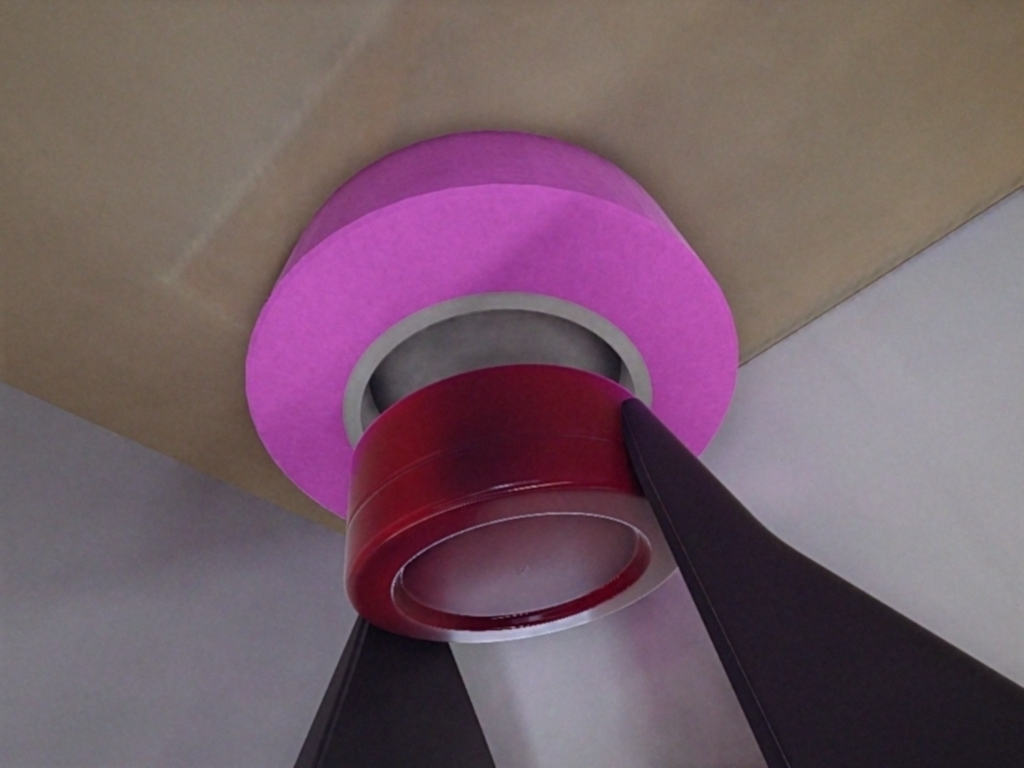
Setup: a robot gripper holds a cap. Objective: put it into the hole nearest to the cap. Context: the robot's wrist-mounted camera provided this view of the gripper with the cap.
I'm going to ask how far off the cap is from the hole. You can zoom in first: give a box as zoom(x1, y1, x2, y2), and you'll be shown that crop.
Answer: zoom(210, 120, 730, 640)
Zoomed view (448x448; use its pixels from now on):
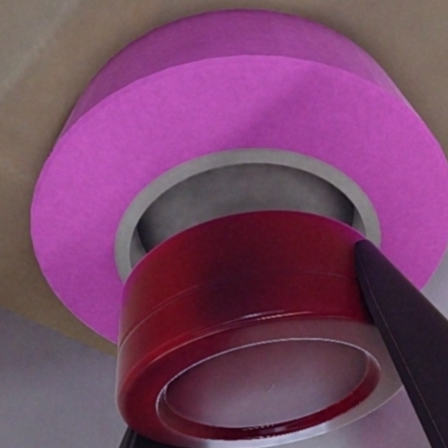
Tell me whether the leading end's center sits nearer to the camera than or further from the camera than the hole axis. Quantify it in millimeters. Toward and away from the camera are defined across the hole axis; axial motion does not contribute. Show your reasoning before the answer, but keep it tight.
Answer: Leading end at [255, 302], hole at [250, 262]
Gap along the axis ≈ 11.9 mm
Pushed straight in, it lands at [250, 254]
Its miss has a component of 7.5 px nearer to the camera
Scale that way ≈ 3.61 px/mm
Offset = 7.5 / 3.61 = 2.1 mm
=> Nearer, 2.1 mm
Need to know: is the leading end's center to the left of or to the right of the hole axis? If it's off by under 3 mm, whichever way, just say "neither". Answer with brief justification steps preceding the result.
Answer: Leading end at [255, 302], hole at [250, 262]
Gap along the axis ≈ 11.9 mm
Pushed straight in, it lands at [250, 254]
Its miss has a component of 1.1 px to the right
Scale that way ≈ 5.12 px/mm
Offset = 1.1 / 5.12 = 0.2 mm
=> neither
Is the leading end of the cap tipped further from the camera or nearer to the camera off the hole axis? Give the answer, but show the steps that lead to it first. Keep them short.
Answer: If it were straight, the cap would be seen about 51° from end-on
It's seen about 56° from end-on
Its back end leans 56 - 51 = 5° further from the camera, so its leading end points nearer to the camera
=> Nearer
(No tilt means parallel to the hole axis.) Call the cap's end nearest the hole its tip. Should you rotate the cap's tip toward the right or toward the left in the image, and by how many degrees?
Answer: Toward the right, 3°
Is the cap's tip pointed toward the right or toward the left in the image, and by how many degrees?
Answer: Toward the left, 3°
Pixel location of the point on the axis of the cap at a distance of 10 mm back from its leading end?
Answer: [264, 355]
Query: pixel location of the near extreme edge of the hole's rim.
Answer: [241, 163]
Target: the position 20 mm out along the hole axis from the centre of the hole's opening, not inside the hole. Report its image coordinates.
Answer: [258, 350]
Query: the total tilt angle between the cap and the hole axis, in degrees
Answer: 6 deg
